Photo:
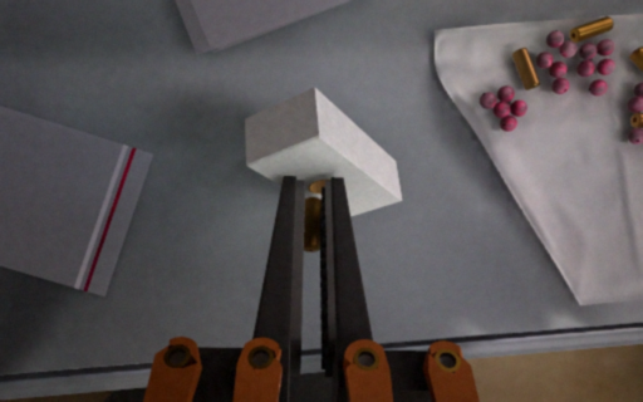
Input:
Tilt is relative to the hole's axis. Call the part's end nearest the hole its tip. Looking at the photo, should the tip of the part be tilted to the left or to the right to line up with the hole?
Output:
To the left.

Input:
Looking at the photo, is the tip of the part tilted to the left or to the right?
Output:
To the right.

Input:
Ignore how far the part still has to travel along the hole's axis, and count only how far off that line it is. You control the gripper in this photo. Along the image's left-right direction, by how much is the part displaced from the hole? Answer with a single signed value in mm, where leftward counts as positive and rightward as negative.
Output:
+4.7 mm

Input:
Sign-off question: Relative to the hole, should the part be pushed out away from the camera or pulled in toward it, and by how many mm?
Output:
In toward the camera, 2.8 mm

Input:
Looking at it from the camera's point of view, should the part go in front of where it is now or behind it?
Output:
front
